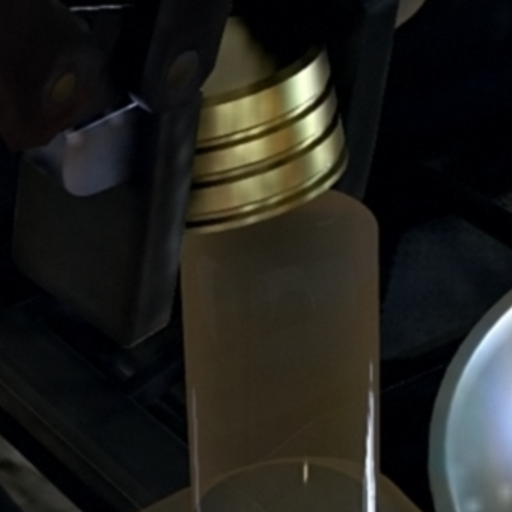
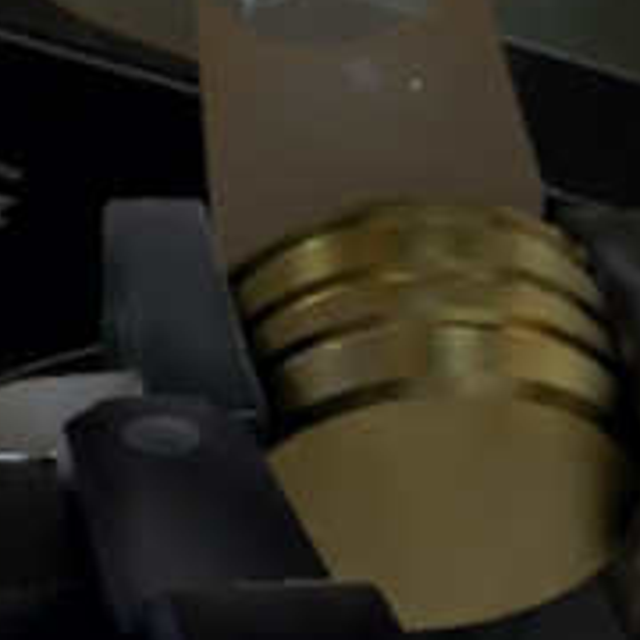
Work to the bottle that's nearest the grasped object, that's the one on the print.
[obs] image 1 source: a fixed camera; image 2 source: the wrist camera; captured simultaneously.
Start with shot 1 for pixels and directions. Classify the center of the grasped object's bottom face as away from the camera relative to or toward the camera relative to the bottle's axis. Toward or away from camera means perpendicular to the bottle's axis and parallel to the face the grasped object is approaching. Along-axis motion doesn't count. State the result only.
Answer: away
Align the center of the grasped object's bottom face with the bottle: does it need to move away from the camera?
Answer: no
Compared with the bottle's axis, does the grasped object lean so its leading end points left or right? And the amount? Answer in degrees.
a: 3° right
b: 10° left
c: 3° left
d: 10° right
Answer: d
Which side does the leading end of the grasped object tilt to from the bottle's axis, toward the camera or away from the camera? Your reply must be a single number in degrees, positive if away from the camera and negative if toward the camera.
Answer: -6
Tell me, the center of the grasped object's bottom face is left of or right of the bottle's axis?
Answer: left
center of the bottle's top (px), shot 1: (279, 230)
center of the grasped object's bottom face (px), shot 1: (226, 181)
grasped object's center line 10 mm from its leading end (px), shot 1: (209, 108)
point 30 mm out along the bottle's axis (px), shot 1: (273, 10)
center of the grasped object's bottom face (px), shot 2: (397, 333)
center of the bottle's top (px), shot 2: (375, 215)
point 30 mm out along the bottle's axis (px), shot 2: (427, 497)
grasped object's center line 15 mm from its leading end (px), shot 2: (425, 501)
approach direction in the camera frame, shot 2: [0.04, -0.55, 0.83]
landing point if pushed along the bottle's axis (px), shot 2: (388, 289)
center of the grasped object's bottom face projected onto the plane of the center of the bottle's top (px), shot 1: (228, 218)
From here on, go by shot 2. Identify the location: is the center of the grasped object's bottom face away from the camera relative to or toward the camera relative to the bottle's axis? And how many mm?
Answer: away, 7.2 mm
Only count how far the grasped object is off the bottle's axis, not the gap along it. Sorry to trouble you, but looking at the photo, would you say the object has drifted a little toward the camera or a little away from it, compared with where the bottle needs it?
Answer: away
